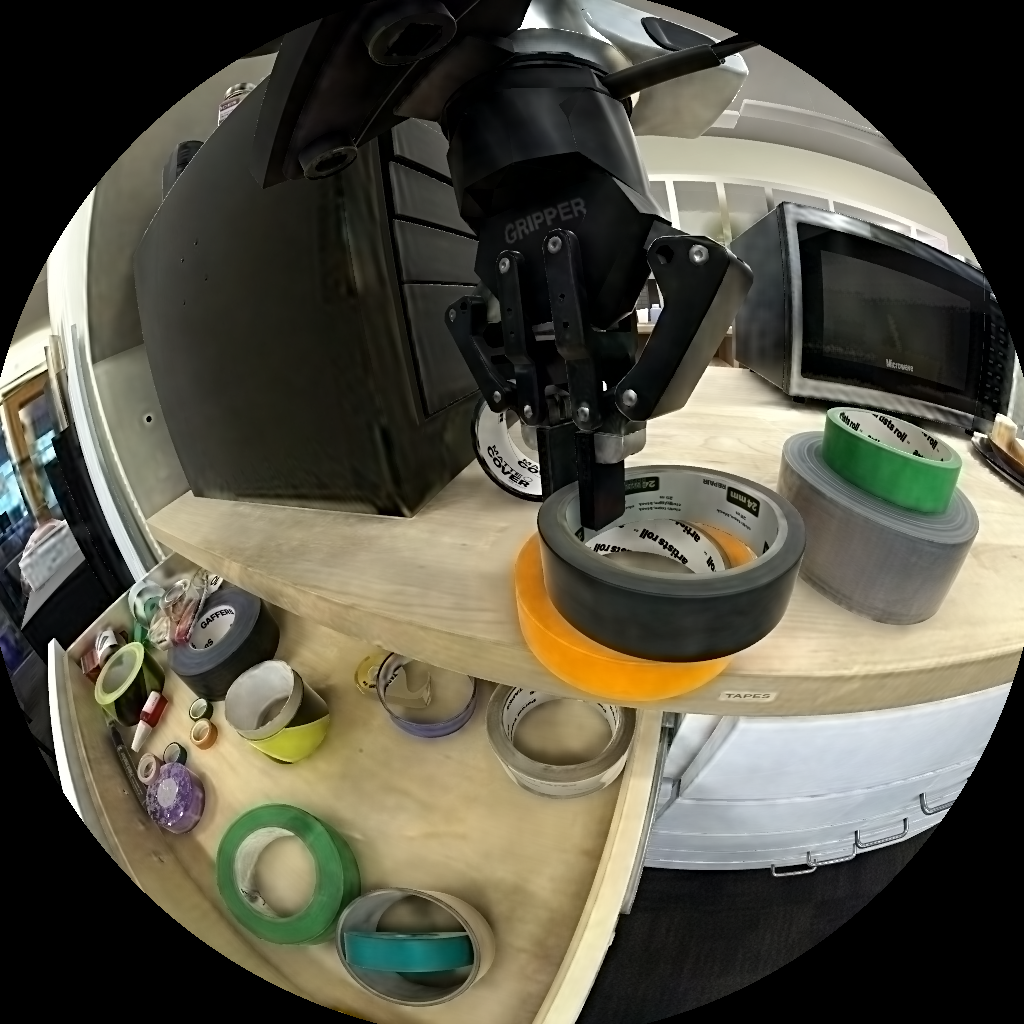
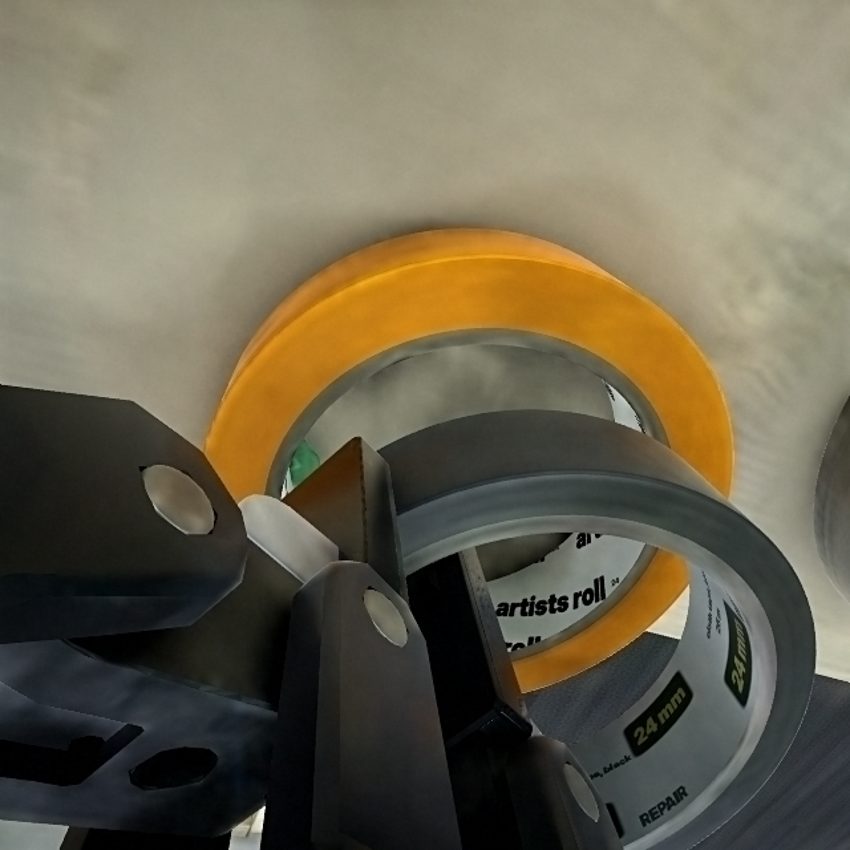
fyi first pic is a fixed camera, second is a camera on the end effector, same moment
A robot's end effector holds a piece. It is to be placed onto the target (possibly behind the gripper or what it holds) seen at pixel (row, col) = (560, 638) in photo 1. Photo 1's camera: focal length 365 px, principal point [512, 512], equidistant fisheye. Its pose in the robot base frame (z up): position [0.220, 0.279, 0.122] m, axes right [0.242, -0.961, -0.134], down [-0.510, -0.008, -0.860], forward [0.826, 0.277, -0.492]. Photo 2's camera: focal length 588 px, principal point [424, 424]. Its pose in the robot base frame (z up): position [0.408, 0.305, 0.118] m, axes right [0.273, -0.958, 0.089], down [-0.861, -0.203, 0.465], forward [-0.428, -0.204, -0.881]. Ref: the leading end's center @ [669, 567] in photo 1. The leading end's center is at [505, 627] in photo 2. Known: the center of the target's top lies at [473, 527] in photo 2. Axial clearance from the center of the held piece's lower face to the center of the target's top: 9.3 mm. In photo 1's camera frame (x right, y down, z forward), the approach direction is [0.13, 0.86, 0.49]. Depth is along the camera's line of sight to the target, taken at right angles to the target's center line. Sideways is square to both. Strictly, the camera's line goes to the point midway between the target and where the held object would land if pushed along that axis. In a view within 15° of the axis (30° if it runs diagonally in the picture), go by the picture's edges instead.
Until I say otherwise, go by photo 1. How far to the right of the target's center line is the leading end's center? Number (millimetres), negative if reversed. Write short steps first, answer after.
Leading end at [669, 567], target at [638, 560]
Gap along the axis ≈ 9.3 mm
Pushed straight on, it lands at [666, 585]
Its miss has a component of 30.3 px to the right
Scale that way ≈ 2.42 px/mm
Offset = 30.3 / 2.42 = 12.5 mm
Answer: 12.5
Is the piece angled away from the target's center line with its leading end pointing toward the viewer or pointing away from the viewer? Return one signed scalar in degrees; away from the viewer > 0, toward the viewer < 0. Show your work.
Leading end at [669, 567]
20 mm back along its center line: [672, 519]
If it were straight, that would be at [675, 521]
The difference has a component of 2.4 px away from the viewer
At about 1.53 px/mm, that's 2.4 / 1.53 = 1.6 mm
Its back end leans asin(1.6 / 20) = 5° that way, so its leading end points toward the viewer
Answer: -5
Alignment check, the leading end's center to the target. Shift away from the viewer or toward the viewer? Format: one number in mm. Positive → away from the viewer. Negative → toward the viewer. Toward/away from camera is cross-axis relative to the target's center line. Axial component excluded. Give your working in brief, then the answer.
Photo 1: leading end at [669, 567], target at [638, 560]
Photo 2: leading end at [505, 627], target at [473, 527]
Let g be the gap along the axis, d the offset away from photo 1's camera, and s the offset to the right in photo 1
s ≈ 12.5 mm
In photo 1 it looks -1.8 mm out along the axis: 0.79 g + 0.61 d - 0.03 s = -1.8
In photo 2 it looks 20.5 mm out along the axis: 0.63 g - 0.62 d + 0.48 s = 20.5
Solving: g = 9.1 mm, d = -14.1 mm
Answer: 14.1
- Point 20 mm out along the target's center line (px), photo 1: [641, 519]
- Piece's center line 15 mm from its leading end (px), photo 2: [523, 686]
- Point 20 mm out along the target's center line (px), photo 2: [492, 600]
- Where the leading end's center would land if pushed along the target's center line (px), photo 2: [496, 593]
